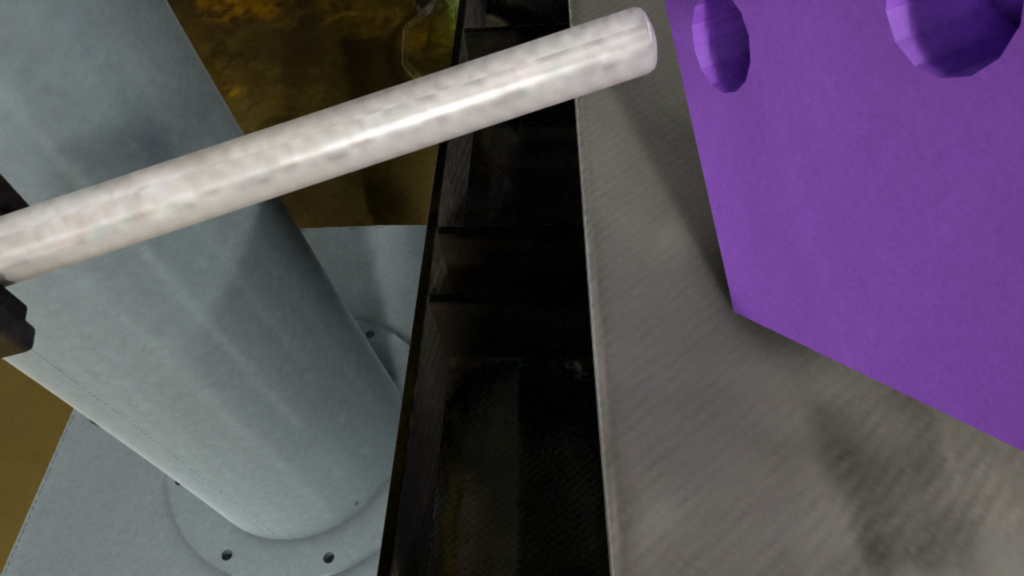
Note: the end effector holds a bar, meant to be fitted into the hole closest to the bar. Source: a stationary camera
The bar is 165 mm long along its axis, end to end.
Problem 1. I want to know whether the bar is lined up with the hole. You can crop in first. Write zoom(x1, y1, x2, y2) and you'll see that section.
zoom(370, 0, 830, 460)
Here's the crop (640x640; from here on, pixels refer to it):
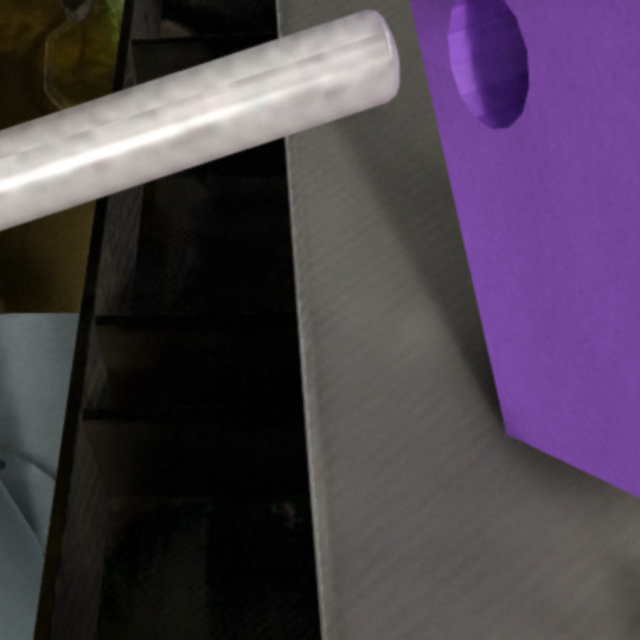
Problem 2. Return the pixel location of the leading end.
(387, 53)
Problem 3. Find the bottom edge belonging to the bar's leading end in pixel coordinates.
(398, 99)
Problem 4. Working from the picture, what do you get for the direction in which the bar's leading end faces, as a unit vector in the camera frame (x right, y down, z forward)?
[0.95, -0.31, 0.02]
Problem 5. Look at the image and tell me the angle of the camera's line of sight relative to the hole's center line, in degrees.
59°
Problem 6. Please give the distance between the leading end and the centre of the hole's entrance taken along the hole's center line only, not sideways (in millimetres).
12 mm
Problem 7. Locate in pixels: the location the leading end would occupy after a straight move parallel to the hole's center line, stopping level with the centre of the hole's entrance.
(495, 16)
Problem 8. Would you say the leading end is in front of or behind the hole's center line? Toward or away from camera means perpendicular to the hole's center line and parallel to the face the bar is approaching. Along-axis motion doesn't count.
In front
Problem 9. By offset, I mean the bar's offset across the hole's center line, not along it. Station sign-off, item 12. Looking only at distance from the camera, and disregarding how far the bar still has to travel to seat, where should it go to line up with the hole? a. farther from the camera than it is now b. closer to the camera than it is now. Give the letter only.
a
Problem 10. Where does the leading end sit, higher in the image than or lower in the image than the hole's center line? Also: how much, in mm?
Higher, 4 mm
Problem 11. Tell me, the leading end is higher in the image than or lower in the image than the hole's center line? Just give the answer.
Higher
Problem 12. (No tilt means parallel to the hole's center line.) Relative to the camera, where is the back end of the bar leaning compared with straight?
Away from the camera
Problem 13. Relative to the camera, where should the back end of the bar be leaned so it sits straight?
Toward the camera
